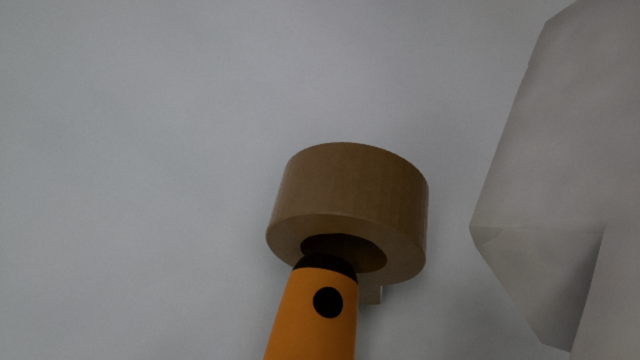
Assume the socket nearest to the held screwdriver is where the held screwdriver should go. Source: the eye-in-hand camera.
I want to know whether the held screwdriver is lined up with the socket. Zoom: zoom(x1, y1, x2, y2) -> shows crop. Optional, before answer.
zoom(200, 150, 410, 360)
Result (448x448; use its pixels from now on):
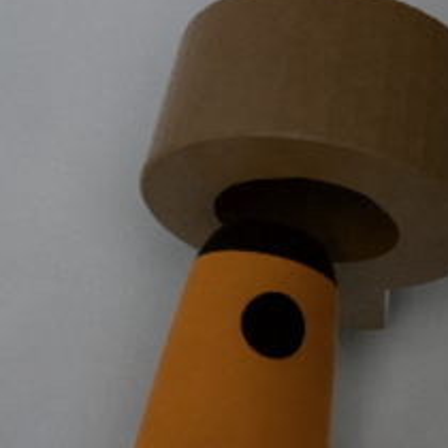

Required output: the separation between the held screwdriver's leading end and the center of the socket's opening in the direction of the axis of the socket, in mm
1.5 mm

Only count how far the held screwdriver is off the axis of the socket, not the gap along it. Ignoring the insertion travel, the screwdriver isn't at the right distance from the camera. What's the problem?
It's too far from the camera.

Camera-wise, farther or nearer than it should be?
Farther

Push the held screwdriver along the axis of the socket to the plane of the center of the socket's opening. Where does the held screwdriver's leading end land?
(273, 234)

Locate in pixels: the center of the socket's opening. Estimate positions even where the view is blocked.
(305, 223)

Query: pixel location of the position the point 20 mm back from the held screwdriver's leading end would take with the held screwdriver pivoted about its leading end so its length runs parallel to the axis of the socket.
(246, 374)

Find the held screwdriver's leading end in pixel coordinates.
(271, 242)

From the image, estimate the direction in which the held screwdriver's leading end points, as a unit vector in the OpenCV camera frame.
[0.19, -0.81, 0.55]
